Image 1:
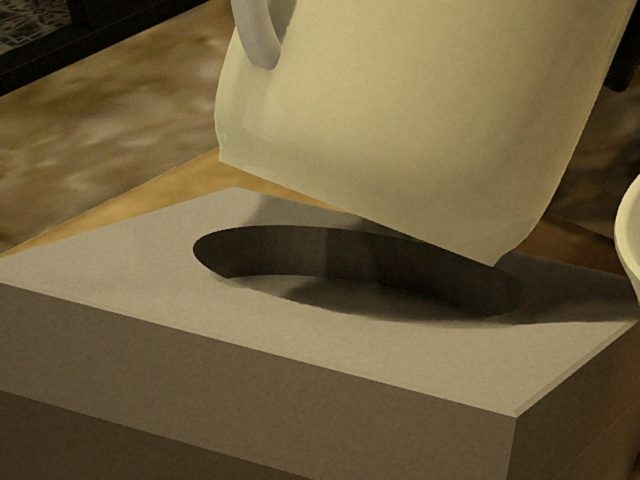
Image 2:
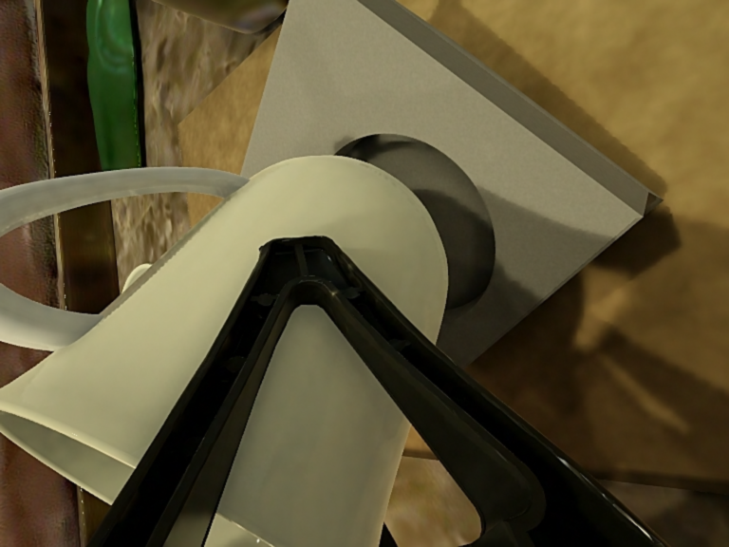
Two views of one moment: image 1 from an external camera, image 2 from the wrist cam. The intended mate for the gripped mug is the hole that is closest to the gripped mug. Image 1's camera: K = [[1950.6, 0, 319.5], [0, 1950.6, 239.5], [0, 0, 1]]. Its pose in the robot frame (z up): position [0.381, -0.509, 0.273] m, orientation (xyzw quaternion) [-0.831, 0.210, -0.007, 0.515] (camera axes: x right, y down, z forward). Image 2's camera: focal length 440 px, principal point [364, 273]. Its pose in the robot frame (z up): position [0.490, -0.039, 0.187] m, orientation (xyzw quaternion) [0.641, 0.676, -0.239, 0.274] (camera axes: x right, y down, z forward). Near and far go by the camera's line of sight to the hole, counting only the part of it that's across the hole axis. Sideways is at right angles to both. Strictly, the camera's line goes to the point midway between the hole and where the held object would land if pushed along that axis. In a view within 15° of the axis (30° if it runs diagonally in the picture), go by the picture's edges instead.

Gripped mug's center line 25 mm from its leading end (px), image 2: [321, 286]
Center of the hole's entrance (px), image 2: [394, 238]
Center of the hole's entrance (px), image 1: [360, 269]
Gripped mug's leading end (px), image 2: [351, 237]
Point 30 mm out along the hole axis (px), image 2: [348, 273]
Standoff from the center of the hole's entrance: 14 mm
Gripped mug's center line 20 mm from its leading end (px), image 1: [388, 128]
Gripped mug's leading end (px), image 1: [355, 213]

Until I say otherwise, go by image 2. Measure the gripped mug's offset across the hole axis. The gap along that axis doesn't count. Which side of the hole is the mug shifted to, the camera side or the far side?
The far side, 4 mm.

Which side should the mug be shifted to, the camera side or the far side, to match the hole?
The camera side, 4 mm.
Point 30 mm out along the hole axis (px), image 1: [379, 138]
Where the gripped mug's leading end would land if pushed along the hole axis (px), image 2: [373, 222]
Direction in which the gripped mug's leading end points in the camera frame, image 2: [0.37, -0.68, 0.64]
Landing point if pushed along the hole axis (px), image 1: [346, 277]

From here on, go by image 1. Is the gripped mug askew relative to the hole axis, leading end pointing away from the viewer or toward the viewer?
Toward
